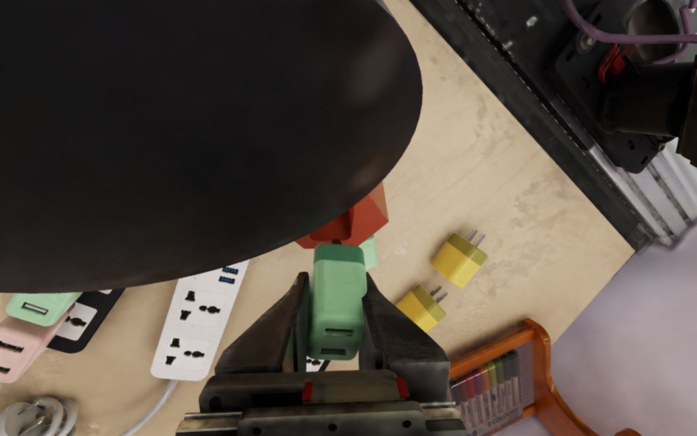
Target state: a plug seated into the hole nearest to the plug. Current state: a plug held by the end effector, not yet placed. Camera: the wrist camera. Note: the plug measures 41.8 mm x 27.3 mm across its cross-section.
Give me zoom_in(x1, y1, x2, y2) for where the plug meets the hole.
zoom_in(230, 170, 490, 430)
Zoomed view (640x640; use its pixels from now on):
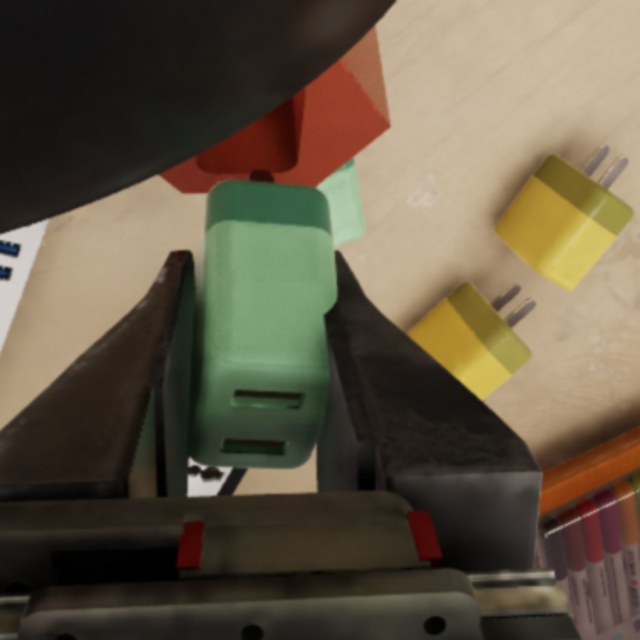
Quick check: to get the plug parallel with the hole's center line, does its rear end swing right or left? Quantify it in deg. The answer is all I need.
1° right
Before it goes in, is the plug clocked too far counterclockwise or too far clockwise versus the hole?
clockwise
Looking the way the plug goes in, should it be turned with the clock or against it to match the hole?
Against it
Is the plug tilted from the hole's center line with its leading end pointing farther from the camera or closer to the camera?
farther
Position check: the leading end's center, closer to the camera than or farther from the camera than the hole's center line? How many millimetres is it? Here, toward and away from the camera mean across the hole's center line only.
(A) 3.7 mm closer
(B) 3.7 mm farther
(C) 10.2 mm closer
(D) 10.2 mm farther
B
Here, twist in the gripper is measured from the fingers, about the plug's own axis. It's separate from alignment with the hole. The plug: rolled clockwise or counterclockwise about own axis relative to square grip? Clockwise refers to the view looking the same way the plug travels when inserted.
clockwise
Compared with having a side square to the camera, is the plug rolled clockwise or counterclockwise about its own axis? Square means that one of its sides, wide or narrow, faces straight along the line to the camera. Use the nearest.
clockwise
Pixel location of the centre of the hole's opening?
(247, 130)
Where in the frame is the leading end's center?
(257, 189)
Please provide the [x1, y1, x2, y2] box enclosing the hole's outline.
[188, 78, 307, 174]
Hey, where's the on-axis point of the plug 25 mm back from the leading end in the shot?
(258, 269)
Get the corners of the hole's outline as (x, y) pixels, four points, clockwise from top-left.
(188, 79), (307, 78), (296, 172), (196, 174)
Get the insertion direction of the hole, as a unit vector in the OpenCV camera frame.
[-0.05, -0.81, 0.58]
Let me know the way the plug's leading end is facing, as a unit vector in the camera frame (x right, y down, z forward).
[-0.04, -0.65, 0.76]
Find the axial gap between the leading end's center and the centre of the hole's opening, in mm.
15.5
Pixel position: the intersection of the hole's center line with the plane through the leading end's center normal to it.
(248, 182)
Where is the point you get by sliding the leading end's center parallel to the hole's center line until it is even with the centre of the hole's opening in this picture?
(256, 138)
